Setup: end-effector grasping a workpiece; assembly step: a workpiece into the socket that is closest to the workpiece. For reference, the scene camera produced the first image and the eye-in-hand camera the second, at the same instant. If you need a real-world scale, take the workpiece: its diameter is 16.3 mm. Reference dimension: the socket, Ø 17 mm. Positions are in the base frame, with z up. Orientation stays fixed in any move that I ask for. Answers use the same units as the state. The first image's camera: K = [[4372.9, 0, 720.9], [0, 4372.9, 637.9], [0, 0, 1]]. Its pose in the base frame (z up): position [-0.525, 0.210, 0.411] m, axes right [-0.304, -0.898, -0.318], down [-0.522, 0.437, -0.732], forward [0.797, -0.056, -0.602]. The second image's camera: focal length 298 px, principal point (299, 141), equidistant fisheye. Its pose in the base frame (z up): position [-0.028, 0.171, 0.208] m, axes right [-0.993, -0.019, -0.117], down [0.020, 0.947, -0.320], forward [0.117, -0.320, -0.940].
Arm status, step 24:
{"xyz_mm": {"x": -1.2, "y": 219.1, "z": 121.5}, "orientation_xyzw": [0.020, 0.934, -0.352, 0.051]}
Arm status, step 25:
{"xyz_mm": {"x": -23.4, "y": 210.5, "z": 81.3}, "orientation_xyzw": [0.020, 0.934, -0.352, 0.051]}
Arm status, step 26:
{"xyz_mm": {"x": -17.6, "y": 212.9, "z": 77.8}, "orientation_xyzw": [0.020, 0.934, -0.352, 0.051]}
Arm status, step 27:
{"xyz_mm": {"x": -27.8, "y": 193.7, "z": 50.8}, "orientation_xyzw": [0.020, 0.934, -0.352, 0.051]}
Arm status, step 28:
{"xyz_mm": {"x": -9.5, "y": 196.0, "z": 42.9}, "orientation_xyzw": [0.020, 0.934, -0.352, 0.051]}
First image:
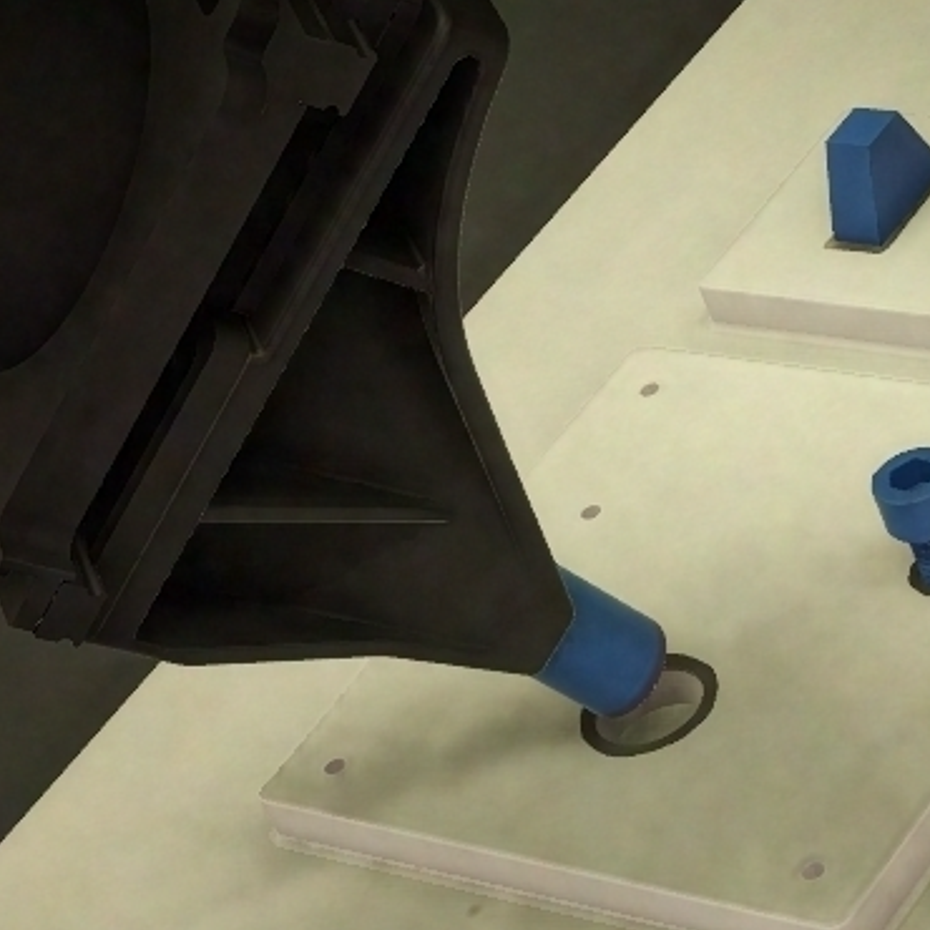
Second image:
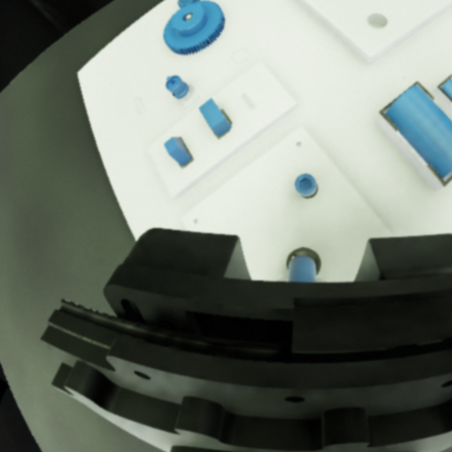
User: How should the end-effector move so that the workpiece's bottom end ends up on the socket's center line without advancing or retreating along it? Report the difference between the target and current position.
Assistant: {"x": -0.3, "y": -0.5, "z": 0.0}
